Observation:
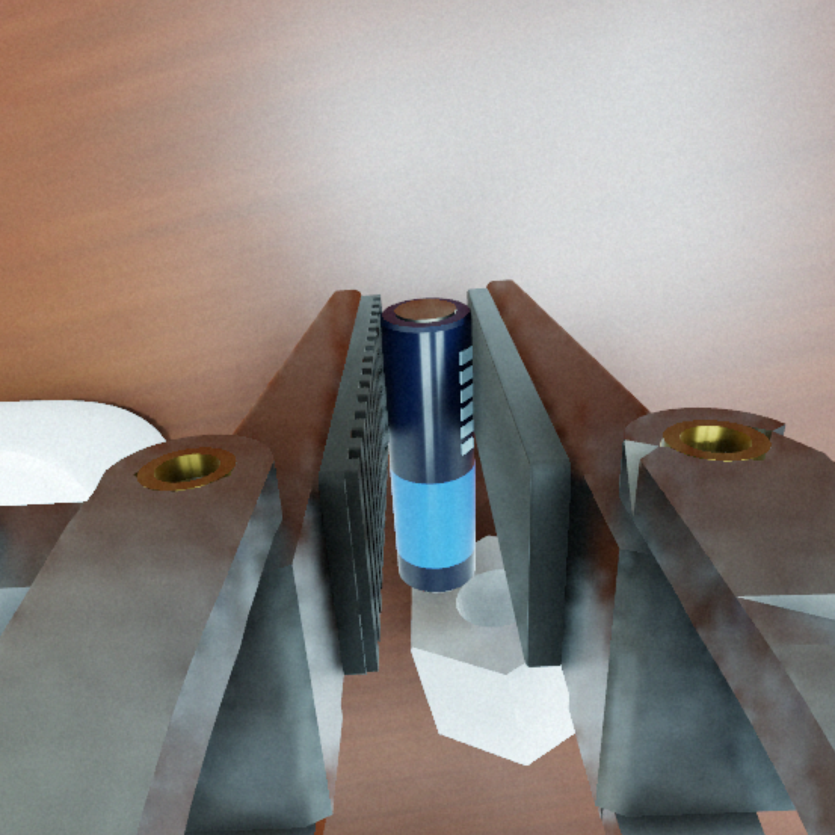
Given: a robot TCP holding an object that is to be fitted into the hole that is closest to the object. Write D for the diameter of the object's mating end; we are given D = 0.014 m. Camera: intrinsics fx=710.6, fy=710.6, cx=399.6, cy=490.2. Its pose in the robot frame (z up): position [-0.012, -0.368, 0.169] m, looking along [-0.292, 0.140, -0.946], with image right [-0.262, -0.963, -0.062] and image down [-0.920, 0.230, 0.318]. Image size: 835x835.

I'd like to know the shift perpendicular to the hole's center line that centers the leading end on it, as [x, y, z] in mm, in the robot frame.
[-0.4, -9.7, 0.0]
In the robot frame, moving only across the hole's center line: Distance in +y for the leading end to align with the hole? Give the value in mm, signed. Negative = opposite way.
-10
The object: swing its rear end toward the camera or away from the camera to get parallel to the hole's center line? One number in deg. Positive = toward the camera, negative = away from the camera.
0.9
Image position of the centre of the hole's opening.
(496, 597)
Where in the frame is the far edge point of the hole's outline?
(488, 571)
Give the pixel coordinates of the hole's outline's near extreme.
(504, 625)
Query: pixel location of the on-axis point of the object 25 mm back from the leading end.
(432, 458)
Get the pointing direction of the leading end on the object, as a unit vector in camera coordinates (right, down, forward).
[0.06, 0.84, 0.54]
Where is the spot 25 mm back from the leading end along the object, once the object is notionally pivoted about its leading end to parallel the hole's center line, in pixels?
(406, 464)
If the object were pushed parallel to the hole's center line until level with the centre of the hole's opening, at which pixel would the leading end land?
(445, 606)
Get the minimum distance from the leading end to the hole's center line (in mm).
10 mm
